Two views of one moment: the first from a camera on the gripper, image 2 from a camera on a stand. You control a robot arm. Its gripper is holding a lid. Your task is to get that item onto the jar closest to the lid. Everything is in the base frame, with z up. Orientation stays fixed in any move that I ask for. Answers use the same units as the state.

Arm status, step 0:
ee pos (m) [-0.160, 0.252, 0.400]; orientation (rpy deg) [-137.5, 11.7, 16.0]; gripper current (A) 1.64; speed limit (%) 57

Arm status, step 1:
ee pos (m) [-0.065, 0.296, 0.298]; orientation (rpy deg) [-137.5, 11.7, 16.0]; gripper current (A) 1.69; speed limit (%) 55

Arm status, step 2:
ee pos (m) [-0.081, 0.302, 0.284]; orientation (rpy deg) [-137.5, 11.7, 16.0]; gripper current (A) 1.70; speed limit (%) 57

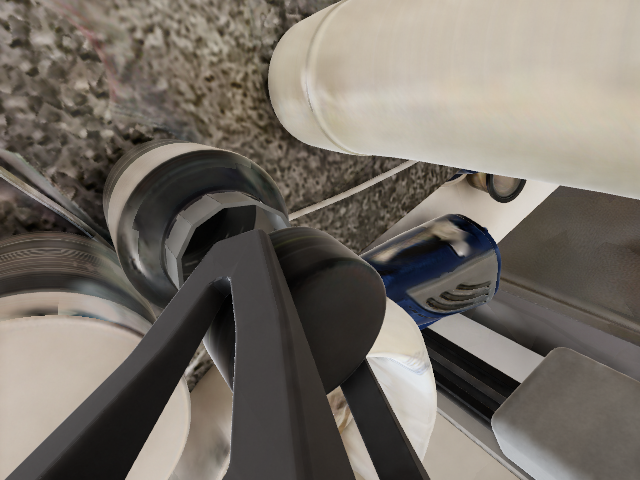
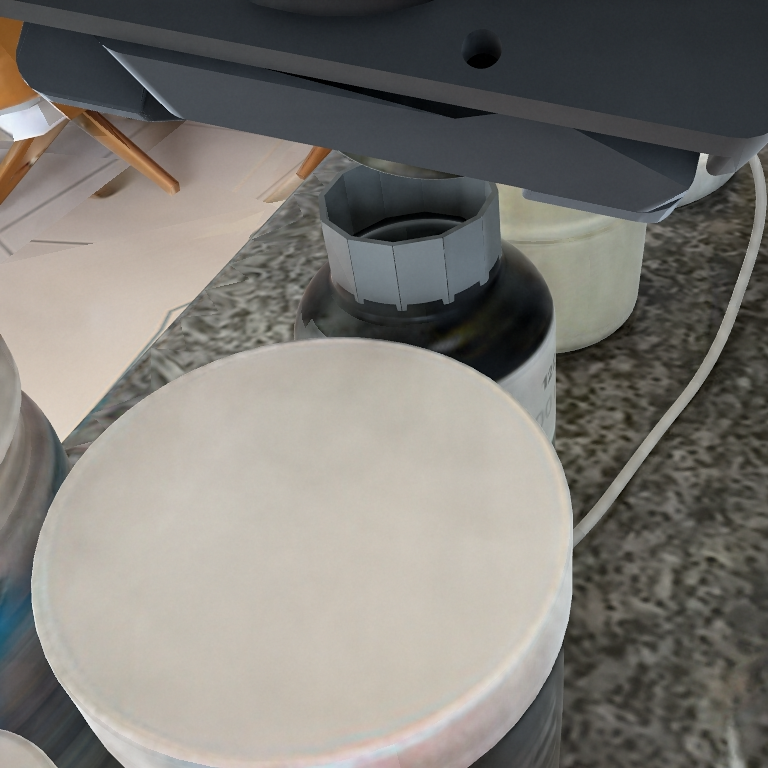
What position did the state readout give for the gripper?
[-0.081, 0.302, 0.284]
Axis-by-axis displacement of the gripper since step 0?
[0.079, 0.050, -0.116]
